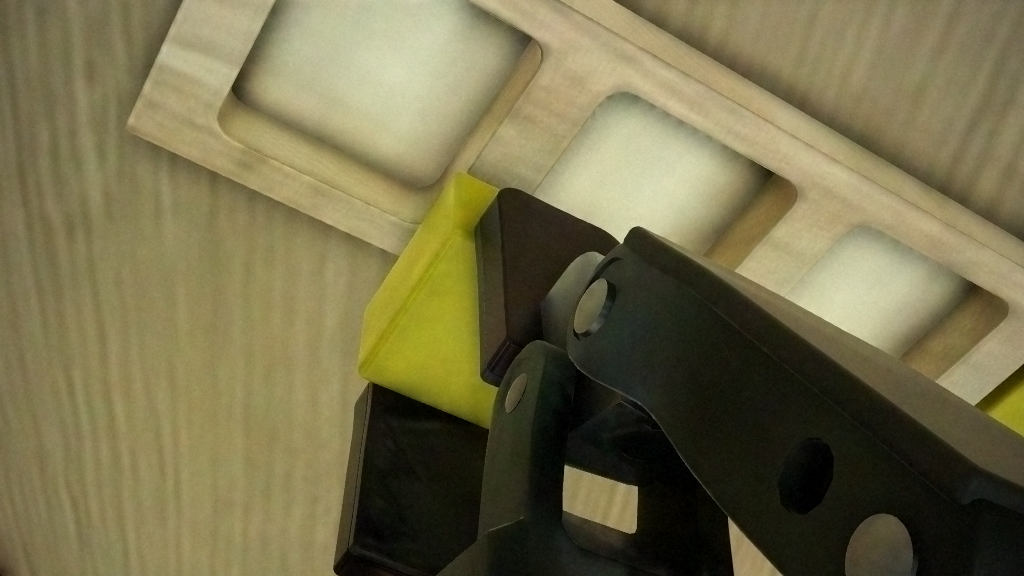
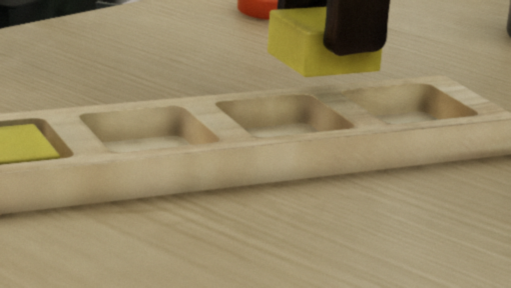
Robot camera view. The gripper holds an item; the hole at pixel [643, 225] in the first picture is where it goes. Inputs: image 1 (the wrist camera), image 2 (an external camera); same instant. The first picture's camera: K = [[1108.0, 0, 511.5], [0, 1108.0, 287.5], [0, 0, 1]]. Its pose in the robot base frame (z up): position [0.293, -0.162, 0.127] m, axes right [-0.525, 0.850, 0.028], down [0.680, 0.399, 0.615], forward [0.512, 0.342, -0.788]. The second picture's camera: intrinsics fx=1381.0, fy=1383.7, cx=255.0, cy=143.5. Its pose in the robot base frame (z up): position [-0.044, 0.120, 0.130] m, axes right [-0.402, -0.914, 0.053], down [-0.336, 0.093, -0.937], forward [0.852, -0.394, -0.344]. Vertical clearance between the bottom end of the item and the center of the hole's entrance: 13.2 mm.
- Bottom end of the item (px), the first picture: [493, 280]
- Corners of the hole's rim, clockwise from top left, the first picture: [615, 83], [807, 191], [666, 345], [485, 259]
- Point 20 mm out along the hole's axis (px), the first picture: [659, 298]
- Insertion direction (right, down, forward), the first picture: [-0.03, -0.61, 0.79]
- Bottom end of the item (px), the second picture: [322, 62]
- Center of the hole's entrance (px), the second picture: [283, 114]
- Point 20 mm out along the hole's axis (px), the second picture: [287, 60]
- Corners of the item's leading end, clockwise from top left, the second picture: [266, 53], [340, 47], [381, 72], [304, 78]
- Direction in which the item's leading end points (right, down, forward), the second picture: [-0.06, 0.94, 0.34]
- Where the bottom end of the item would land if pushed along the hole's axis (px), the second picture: [320, 96]
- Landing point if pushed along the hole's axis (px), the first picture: [492, 233]
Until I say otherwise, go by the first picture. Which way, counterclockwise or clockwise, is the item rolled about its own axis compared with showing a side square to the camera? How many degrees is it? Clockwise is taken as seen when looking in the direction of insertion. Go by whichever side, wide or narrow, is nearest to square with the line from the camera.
Clockwise, 31.1°
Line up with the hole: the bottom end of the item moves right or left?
Right
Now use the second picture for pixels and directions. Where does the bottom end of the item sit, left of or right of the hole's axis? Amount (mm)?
Right, 12.7 mm
